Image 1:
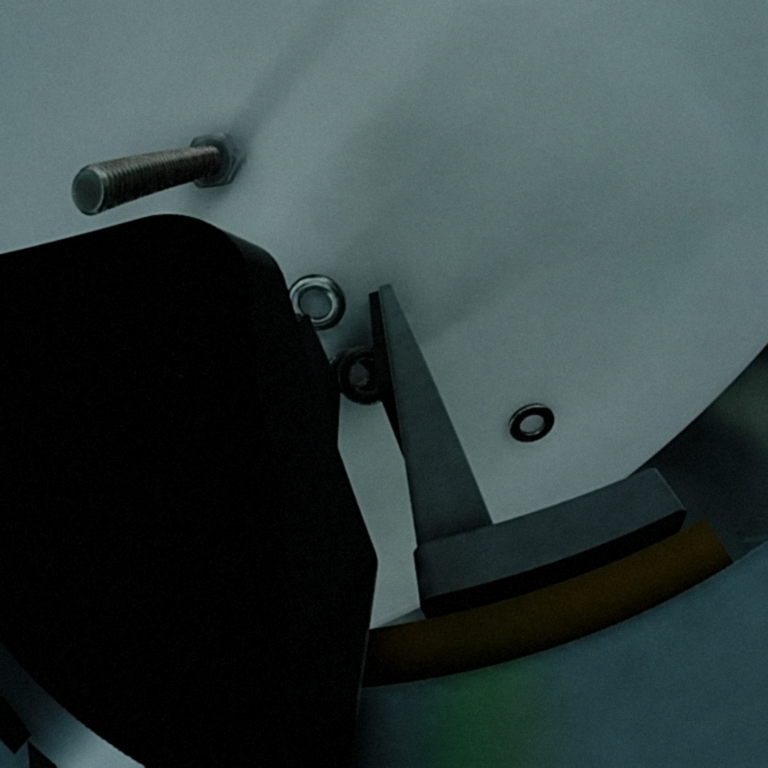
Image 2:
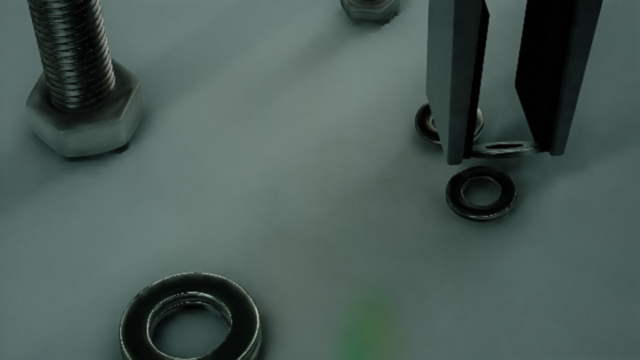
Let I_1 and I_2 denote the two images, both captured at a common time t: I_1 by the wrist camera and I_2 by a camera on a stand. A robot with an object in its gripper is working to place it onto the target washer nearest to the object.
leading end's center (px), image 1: [367, 375]
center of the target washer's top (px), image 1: [352, 374]
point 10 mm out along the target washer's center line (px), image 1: [350, 390]
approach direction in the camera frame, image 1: [0.02, -0.57, 0.82]
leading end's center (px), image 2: [504, 153]
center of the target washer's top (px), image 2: [481, 190]
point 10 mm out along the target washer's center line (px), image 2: [482, 165]
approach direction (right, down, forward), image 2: [0.05, 0.68, 0.73]
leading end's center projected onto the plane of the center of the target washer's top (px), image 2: [503, 176]
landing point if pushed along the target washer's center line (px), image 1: [368, 360]
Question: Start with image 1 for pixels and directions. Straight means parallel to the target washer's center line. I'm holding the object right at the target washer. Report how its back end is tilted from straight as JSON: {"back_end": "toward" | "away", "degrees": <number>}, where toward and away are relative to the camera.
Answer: {"back_end": "toward", "degrees": 37}
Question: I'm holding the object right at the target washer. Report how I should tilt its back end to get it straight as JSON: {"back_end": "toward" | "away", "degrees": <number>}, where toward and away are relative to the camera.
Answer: {"back_end": "away", "degrees": 37}
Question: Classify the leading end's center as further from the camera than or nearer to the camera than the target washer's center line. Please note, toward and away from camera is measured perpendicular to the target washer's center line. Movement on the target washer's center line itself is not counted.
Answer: nearer
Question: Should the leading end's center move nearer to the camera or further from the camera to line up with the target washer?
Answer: further
